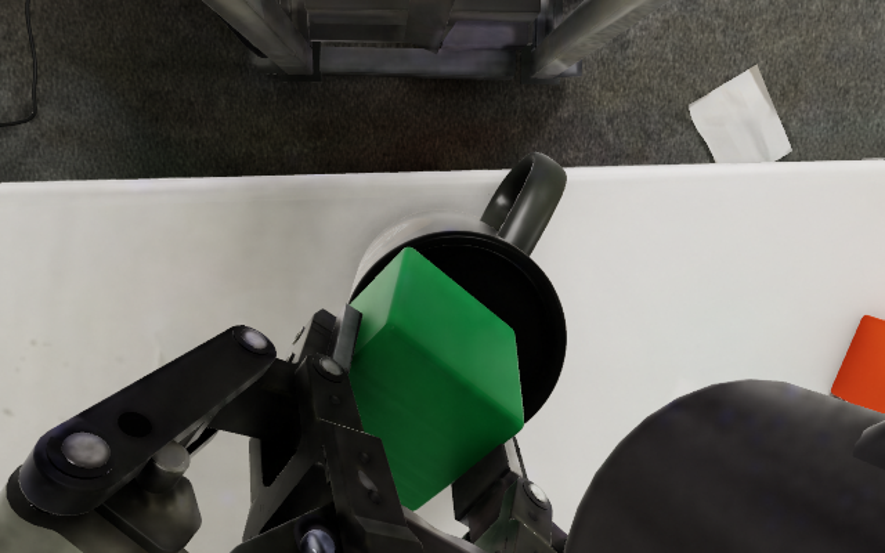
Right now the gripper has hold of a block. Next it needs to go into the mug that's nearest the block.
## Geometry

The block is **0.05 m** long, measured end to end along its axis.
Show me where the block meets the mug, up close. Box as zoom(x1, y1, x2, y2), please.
zoom(160, 33, 680, 553)
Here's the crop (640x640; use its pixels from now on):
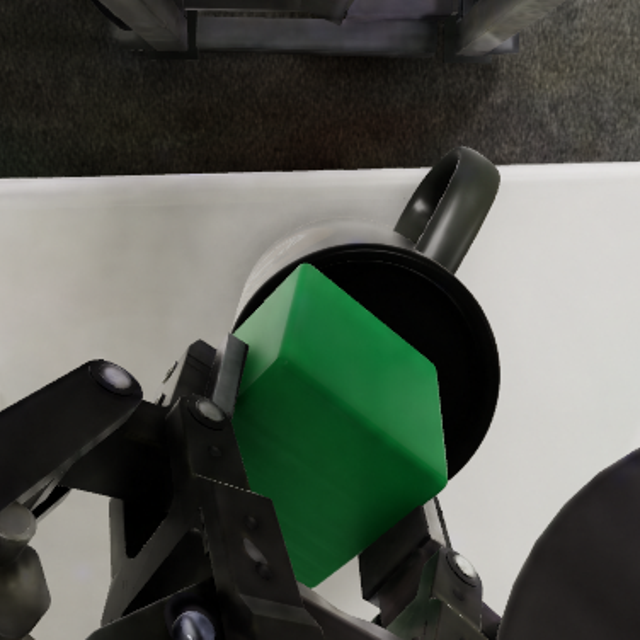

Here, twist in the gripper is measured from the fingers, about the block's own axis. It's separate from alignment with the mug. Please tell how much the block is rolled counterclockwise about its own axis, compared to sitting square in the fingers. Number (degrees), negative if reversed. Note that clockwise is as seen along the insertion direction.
-5

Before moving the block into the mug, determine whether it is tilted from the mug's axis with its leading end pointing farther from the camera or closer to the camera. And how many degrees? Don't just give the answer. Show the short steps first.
Leading end at (316, 368)
50 mm back along its center line: (296, 489)
If it were straight, that would be at (322, 430)
The difference has a component of 56.8 px farther from the camera
At about 4.21 px/mm, that's 56.8 / 4.21 = 13.5 mm
Its rear end leans asin(13.5 / 50) = 16° that way, so its leading end points closer to the camera
Answer: closer, 16°

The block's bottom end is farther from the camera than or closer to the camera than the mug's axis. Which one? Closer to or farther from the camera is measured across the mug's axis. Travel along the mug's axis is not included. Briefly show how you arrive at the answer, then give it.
Leading end at (316, 368), mug at (363, 385)
Gap along the axis ≈ 12.3 mm
Pushed straight in, it lands at (315, 356)
Its miss has a component of 38.0 px closer to the camera
Scale that way ≈ 3.15 px/mm
Offset = 38.0 / 3.15 = 12.1 mm
Answer: closer

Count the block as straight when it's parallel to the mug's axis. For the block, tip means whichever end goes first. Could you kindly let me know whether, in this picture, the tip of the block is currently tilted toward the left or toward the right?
The tip is tilted toward the right.

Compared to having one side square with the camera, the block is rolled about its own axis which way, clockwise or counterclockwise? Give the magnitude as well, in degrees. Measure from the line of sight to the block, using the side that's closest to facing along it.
clockwise, 33°

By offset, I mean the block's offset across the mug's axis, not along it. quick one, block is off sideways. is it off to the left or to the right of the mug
to the left
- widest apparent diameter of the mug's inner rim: 253 px
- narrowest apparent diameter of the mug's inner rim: 241 px
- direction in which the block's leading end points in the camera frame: [0.05, -0.47, 0.88]
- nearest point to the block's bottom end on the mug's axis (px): (367, 398)
